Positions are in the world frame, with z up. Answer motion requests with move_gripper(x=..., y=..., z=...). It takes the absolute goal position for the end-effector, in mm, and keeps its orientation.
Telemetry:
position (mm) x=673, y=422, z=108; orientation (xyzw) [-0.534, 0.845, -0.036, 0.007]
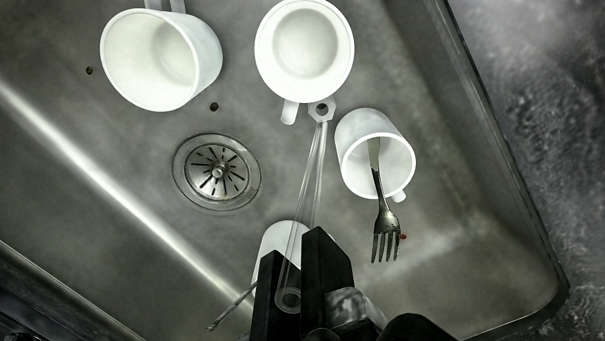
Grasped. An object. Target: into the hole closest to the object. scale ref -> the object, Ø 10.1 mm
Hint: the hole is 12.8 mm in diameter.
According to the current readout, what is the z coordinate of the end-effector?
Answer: 108
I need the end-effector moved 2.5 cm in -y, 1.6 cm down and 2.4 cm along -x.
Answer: move_gripper(x=649, y=397, z=92)
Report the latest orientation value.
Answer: [-0.534, 0.845, -0.036, 0.007]
